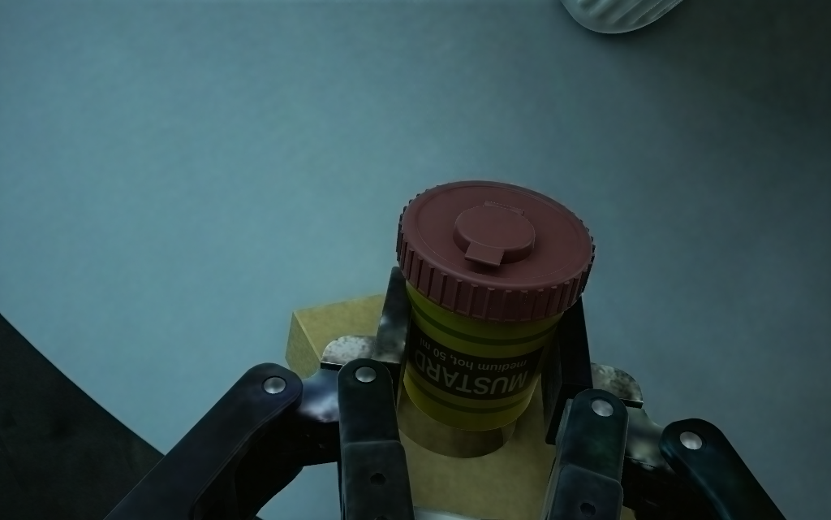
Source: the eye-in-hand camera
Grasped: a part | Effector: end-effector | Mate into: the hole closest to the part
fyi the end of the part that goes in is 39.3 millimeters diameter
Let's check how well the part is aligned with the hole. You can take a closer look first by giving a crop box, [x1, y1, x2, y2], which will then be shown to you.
[220, 100, 640, 520]
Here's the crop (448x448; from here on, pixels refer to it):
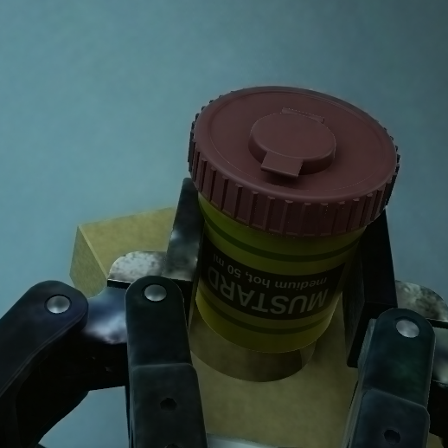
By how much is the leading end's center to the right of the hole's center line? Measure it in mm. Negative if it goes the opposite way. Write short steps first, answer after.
Leading end at [263, 300], hole at [245, 319]
Gap along the axis ≈ 6.9 mm
Pushed straight in, it lands at [256, 317]
Its miss has a component of 9.2 px to the right
Scale that way ≈ 3.61 px/mm
Offset = 9.2 / 3.61 = 2.5 mm
Final answer: +2.5
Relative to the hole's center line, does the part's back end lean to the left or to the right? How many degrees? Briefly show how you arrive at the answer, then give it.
Leading end at [263, 300]
50 mm back along its center line: [292, 151]
If it were straight, that would be at [320, 160]
The difference has a component of 29.2 px to the left
At about 4.29 px/mm, that's 29.2 / 4.29 = 6.8 mm
Its back end leans asin(6.8 / 50) = 8° that way, so its leading end points to the right
Final answer: 8 degrees left
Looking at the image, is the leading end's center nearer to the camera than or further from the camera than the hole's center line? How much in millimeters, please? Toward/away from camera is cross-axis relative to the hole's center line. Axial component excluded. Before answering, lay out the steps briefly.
Leading end at [263, 300], hole at [245, 319]
Gap along the axis ≈ 6.9 mm
Pushed straight in, it lands at [256, 317]
Its miss has a component of 6.2 px further from the camera
Scale that way ≈ 2.65 px/mm
Offset = 6.2 / 2.65 = 2.3 mm
Final answer: 2.3 mm further
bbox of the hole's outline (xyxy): [173, 264, 316, 382]
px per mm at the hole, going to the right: 3.6
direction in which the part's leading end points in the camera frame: [-0.10, 0.80, 0.59]
